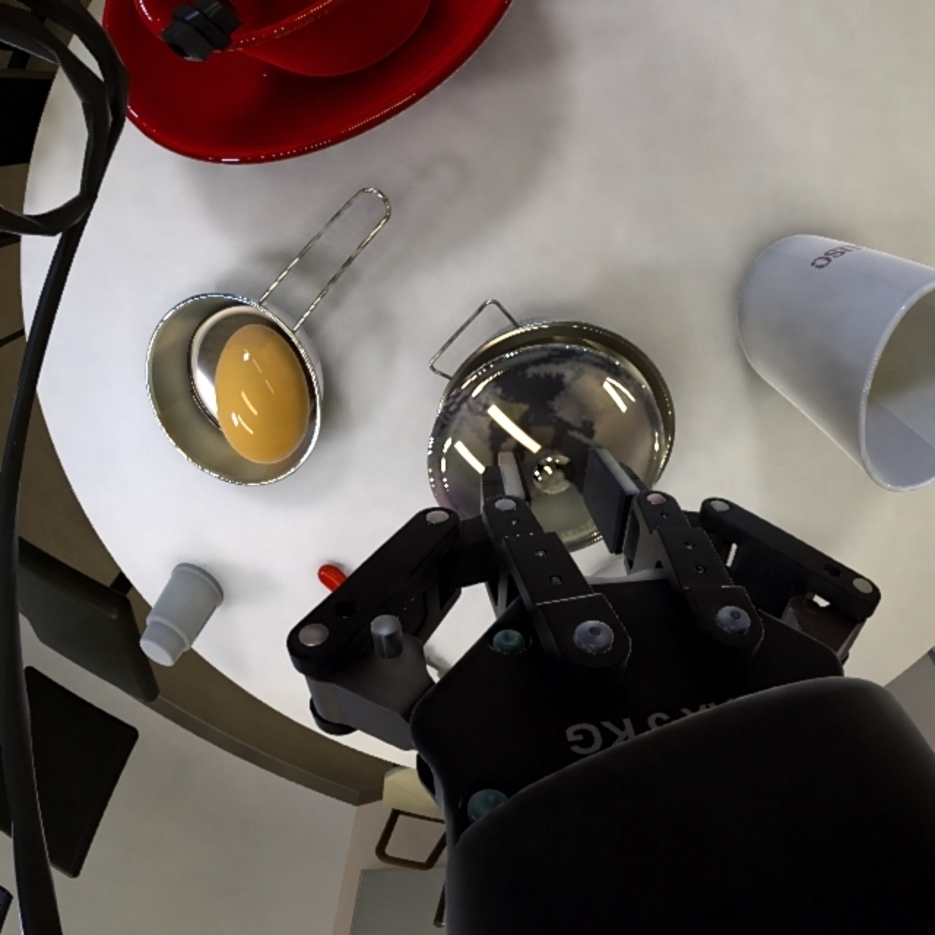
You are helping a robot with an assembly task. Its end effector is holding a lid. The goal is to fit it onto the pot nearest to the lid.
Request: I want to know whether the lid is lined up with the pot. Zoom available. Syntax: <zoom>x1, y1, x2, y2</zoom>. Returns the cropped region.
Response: <zoom>280, 220, 690, 630</zoom>
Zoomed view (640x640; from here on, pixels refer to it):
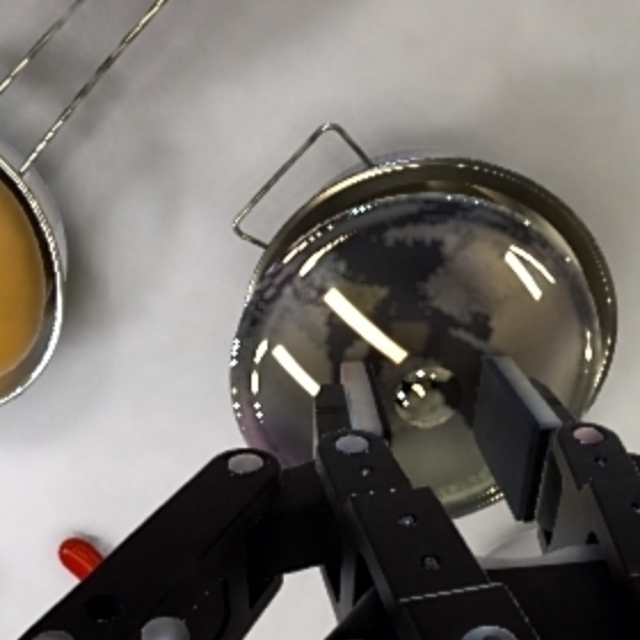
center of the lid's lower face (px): (421, 378)
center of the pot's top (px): (433, 344)
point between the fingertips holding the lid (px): (423, 396)
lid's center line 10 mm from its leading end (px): (429, 399)
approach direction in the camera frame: [0.07, -0.52, 0.85]
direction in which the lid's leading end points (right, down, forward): [-0.04, -0.50, 0.87]
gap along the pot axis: 14.3 mm
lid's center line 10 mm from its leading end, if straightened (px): (424, 400)
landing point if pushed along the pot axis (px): (417, 349)
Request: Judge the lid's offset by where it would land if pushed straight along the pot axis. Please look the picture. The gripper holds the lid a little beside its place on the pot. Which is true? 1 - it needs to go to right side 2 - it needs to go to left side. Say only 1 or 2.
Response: 1
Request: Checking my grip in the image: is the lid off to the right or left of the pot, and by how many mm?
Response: Left, 4.4 mm
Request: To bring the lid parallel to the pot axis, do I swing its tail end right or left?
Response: left
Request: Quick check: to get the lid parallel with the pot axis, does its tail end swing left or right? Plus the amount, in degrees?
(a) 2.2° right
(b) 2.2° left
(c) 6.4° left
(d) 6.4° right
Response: c
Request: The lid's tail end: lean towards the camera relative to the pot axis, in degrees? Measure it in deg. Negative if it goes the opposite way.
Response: +0.1
